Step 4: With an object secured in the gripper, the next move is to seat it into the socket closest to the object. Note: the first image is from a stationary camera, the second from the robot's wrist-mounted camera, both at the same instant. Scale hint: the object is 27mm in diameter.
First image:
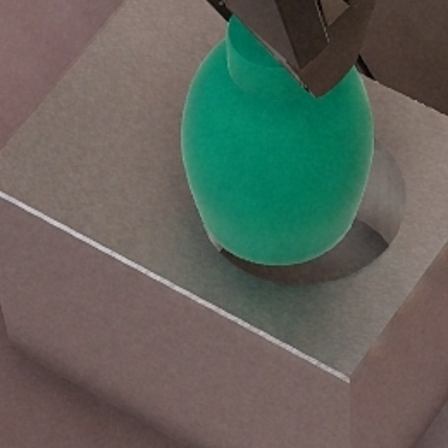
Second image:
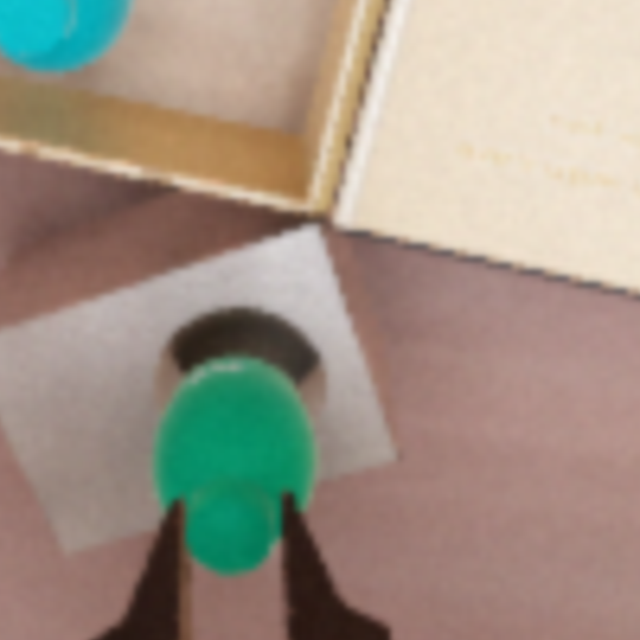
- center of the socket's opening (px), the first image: (302, 197)
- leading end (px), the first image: (278, 203)
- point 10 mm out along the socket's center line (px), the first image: (300, 158)
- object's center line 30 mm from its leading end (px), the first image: (276, 78)
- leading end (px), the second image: (237, 414)
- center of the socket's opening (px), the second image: (239, 388)
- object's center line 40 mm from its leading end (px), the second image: (229, 535)
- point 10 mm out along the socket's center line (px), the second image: (237, 414)
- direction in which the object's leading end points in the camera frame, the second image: [0.06, -0.47, 0.88]
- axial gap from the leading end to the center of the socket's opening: 2 mm
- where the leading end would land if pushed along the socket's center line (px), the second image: (237, 409)
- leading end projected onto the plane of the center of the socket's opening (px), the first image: (278, 210)
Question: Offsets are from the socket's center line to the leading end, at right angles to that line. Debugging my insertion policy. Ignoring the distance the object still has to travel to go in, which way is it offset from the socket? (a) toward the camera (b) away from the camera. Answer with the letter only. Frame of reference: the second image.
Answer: b
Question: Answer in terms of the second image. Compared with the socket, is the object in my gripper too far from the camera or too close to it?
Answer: It's too far from the camera.
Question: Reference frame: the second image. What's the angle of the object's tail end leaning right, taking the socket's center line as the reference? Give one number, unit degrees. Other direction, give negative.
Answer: 1
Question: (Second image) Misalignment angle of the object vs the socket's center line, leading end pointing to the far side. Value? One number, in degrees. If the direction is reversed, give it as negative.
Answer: 1
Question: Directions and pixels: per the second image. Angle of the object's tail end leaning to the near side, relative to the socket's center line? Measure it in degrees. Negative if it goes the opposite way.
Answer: 1
